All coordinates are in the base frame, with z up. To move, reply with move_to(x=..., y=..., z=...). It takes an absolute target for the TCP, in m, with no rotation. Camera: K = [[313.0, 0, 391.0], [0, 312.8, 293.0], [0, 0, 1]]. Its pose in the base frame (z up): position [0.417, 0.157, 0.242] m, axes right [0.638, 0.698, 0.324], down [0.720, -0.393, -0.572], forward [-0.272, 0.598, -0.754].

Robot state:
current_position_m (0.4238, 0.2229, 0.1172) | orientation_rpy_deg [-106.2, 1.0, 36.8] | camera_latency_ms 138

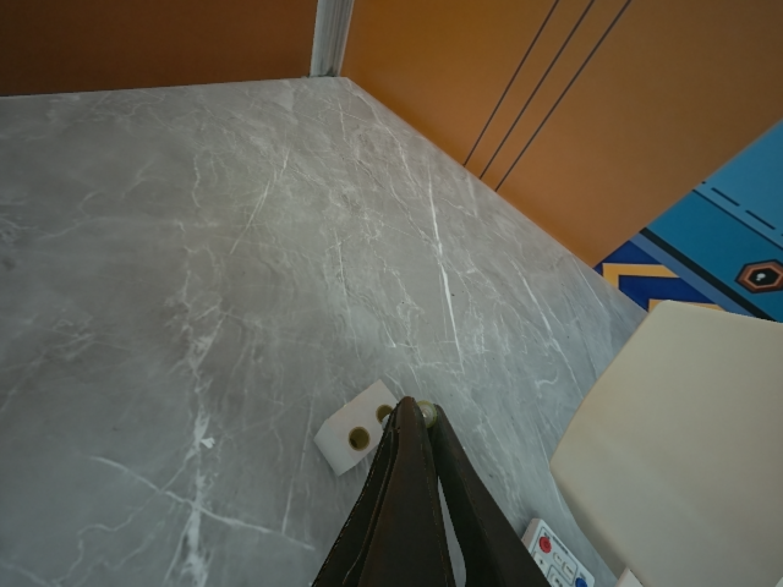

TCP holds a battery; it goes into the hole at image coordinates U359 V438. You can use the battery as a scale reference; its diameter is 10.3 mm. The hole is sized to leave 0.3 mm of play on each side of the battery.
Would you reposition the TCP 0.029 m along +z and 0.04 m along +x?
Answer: move_to(x=0.4638, y=0.2229, z=0.1462)
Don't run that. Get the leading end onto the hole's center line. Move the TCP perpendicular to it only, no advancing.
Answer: move_to(x=0.4182, y=0.2171, z=0.1172)
